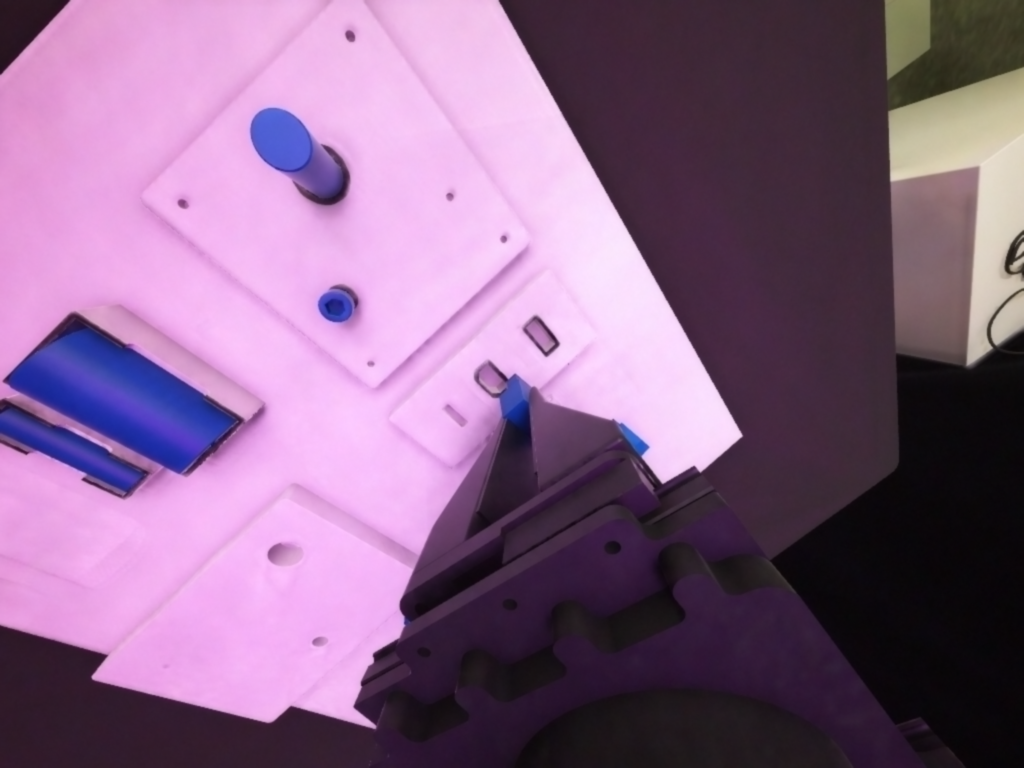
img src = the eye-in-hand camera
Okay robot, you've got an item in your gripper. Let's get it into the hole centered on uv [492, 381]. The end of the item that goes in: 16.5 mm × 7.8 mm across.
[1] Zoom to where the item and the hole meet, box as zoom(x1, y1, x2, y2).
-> zoom(440, 320, 570, 450)
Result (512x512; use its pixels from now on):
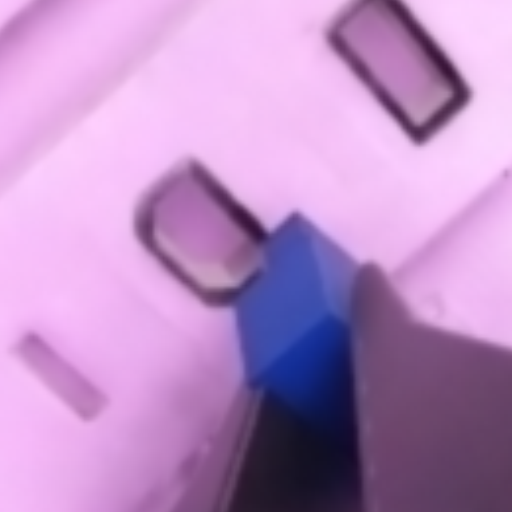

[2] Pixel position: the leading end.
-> (319, 270)

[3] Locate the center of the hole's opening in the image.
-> (205, 241)

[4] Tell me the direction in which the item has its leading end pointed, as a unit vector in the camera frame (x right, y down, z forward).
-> [-0.12, -0.51, 0.85]

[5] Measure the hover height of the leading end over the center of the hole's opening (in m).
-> 0.0300 m

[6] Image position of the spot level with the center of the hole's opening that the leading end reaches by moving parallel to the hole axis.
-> (261, 197)

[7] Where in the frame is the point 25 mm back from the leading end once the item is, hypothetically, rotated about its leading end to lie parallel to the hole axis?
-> (386, 354)

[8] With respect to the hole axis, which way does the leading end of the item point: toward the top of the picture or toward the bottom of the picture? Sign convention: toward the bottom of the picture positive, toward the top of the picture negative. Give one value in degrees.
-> -11

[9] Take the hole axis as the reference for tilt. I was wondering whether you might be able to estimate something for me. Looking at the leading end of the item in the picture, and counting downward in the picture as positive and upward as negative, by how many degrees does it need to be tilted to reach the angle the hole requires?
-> +11°

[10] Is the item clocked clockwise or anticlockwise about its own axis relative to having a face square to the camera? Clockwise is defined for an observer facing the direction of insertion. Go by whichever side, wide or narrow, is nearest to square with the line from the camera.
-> Anticlockwise

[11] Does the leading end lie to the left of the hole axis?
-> No

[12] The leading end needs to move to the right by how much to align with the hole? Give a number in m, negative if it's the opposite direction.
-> -0.0083

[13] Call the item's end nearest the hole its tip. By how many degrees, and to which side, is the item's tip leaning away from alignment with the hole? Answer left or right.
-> 7 degrees, right

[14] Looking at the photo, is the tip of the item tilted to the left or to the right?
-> To the right.

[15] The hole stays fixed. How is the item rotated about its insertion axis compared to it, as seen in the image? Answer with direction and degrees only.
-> counterclockwise 6 degrees

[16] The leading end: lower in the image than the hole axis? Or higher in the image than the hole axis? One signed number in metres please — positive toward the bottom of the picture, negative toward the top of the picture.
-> -0.0059

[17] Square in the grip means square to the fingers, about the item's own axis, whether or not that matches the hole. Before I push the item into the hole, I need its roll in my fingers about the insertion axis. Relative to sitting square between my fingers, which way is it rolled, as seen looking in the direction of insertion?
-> Counterclockwise
